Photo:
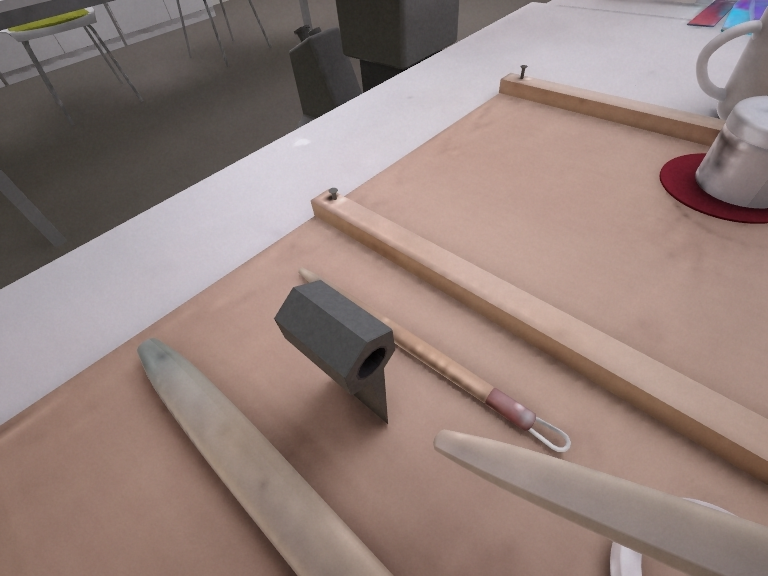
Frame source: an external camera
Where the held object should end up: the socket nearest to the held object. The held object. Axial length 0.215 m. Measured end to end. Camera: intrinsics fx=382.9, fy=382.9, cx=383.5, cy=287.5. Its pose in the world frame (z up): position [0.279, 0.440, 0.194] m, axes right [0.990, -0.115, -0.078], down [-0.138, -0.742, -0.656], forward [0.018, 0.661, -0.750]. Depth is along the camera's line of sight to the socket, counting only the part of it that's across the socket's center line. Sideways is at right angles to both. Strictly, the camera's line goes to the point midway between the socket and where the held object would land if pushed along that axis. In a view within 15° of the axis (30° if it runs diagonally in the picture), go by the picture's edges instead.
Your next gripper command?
Tilt the held object's rear end 17 deg down in the image and 18 deg away from the camera, pivoting on its leading end. Shift the held object 6.7 mm up in the image and 2.7 mm away from the camera. Then guide it straight in.

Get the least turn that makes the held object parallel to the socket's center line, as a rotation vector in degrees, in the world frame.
[16, 14, -11]

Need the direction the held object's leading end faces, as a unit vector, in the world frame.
[-0.74, 0.57, -0.37]

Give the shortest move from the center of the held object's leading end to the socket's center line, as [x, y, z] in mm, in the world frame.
[5.4, 4.7, -0.5]

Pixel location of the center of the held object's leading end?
[437, 439]

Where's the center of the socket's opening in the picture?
[372, 362]

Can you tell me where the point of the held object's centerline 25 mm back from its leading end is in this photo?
[514, 468]

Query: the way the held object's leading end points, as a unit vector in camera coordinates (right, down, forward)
[-0.77, -0.08, 0.64]

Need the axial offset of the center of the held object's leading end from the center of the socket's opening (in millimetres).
35.4

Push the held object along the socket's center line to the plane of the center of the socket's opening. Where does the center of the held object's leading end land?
[358, 375]
